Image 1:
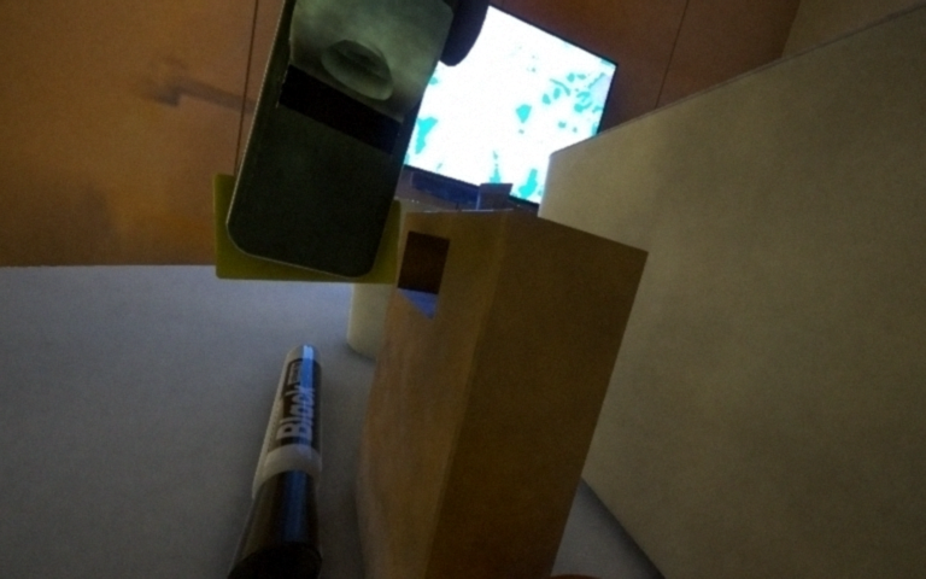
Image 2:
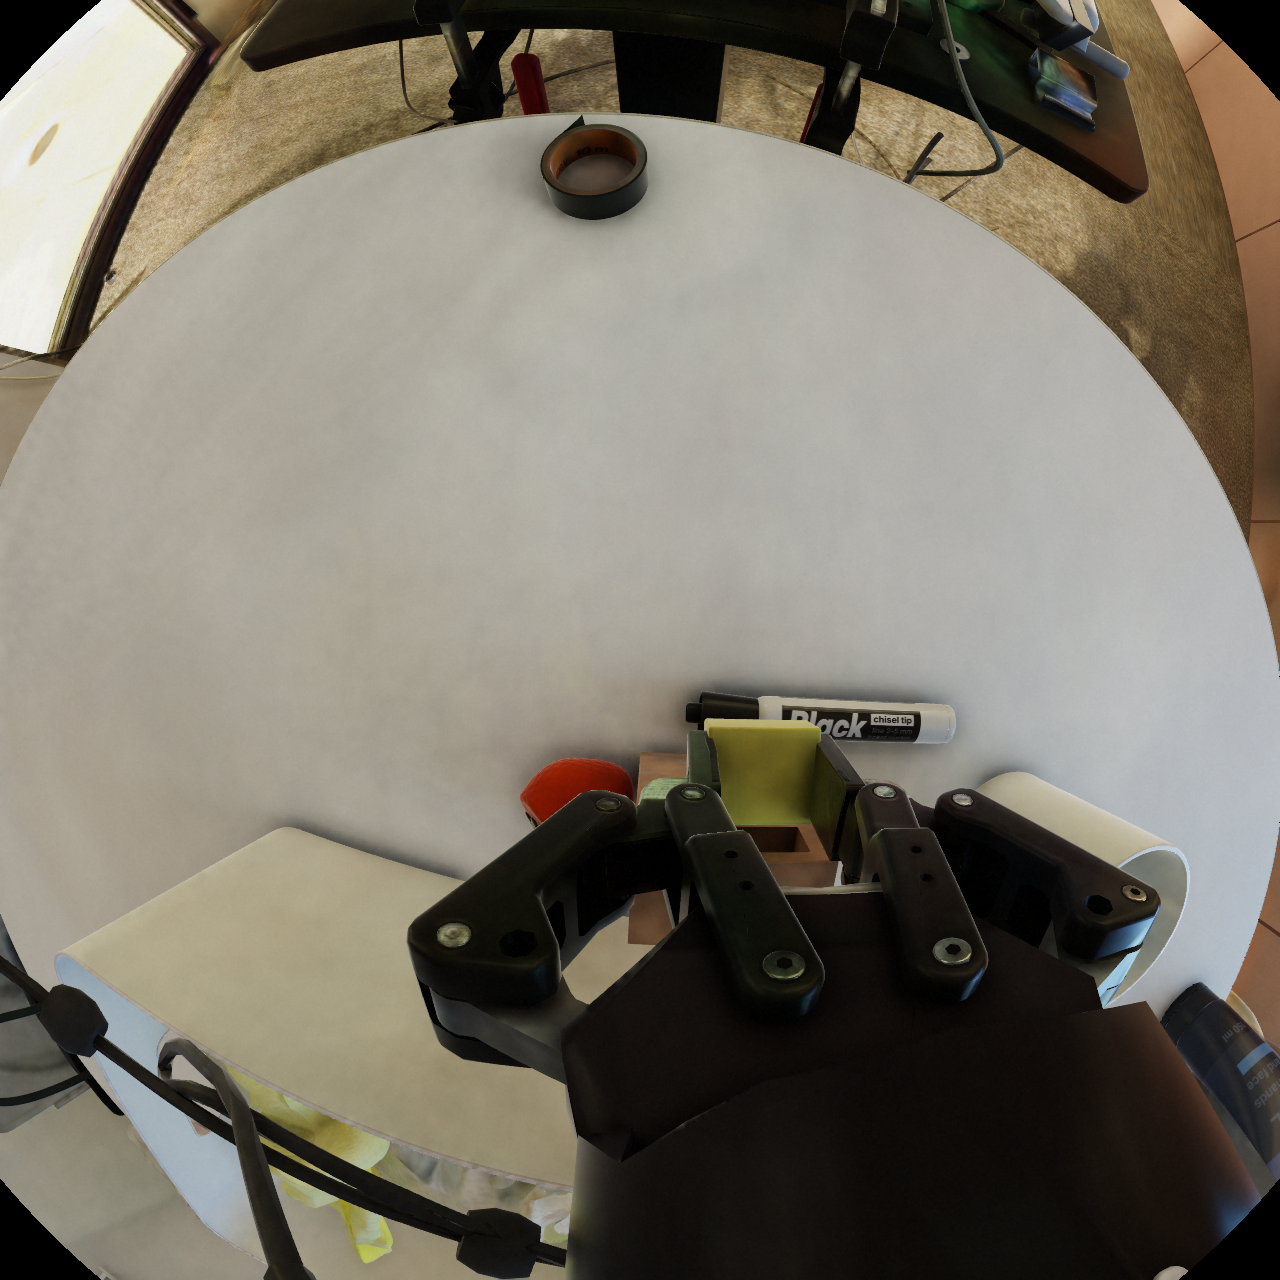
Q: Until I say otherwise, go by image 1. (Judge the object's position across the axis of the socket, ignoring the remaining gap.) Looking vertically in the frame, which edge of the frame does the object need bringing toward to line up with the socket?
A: The bottom edge
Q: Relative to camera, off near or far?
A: Near
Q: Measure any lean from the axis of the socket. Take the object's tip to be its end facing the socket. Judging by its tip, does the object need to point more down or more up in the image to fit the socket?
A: down
